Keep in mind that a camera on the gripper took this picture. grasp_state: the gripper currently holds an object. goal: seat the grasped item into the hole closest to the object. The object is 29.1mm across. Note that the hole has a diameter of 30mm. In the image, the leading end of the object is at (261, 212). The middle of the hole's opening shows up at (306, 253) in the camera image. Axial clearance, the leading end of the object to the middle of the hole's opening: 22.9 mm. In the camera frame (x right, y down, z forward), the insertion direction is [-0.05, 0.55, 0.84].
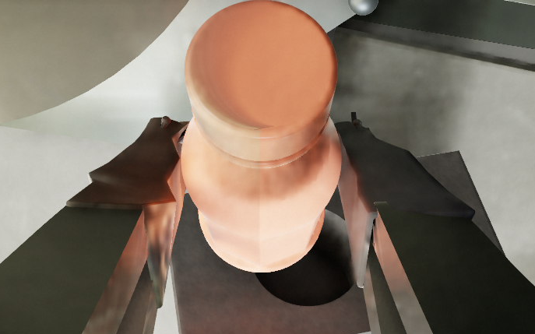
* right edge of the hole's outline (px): (362, 258)
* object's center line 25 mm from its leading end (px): (261, 182)
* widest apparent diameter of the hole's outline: 112 px
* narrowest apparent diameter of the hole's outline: 99 px
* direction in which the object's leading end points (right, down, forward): [-0.04, 0.28, 0.96]
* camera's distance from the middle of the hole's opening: 17.6 cm
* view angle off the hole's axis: 28°
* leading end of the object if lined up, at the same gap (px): (313, 209)
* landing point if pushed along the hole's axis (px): (261, 256)

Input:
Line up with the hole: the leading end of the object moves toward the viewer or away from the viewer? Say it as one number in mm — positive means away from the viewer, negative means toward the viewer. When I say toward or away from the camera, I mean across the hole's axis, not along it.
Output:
2.0

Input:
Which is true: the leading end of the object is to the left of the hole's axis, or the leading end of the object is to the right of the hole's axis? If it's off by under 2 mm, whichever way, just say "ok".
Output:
left

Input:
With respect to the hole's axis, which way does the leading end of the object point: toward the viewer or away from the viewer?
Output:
away

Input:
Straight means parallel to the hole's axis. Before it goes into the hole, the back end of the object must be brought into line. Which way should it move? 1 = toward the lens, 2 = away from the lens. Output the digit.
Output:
2
